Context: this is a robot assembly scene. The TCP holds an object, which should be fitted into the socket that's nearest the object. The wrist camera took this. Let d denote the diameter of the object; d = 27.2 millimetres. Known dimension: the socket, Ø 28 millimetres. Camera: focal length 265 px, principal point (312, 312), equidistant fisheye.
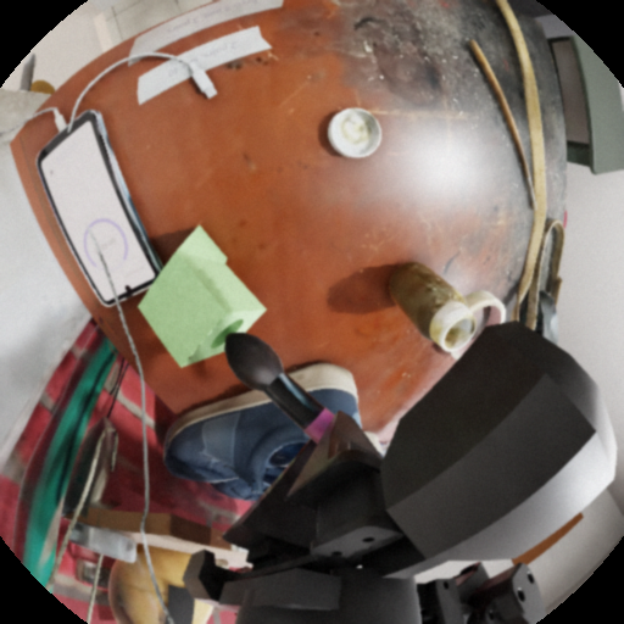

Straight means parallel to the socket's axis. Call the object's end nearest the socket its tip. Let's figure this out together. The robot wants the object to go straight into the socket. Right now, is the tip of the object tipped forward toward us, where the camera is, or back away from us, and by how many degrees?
Back away from us, 8 degrees.
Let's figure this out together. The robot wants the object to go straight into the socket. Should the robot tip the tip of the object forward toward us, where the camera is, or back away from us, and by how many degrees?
Forward toward us, 8 degrees.
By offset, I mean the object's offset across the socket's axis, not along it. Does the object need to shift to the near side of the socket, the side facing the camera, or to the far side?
far
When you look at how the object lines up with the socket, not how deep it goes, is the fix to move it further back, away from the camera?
Yes
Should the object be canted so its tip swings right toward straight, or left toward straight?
Right
